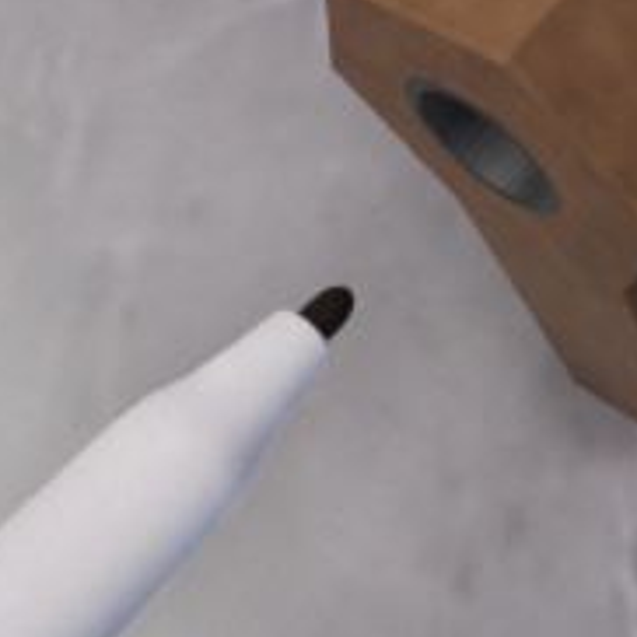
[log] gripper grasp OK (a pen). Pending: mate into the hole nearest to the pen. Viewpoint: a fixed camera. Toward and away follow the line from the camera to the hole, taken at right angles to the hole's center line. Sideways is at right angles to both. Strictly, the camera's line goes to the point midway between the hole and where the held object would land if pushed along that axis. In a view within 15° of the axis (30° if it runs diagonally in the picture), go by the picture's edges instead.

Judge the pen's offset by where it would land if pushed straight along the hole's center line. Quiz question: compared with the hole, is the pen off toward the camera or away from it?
Toward it
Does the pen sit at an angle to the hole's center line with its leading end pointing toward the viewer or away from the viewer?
Away
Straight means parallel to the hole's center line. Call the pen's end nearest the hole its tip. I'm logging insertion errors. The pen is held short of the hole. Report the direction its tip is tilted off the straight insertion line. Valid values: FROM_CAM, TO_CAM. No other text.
FROM_CAM
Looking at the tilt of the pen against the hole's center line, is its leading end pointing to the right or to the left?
Right
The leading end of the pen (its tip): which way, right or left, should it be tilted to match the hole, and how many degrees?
Left, 3°
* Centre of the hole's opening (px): (481, 148)
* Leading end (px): (349, 290)
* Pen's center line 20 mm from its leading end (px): (90, 551)
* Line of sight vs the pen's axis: 69°
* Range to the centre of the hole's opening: 9.0 cm
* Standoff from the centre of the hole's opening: 13.1 mm
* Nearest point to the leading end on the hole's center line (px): (349, 299)
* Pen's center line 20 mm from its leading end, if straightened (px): (106, 566)
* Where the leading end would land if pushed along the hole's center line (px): (485, 135)
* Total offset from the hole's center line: 2.8 mm
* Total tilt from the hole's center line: 13°
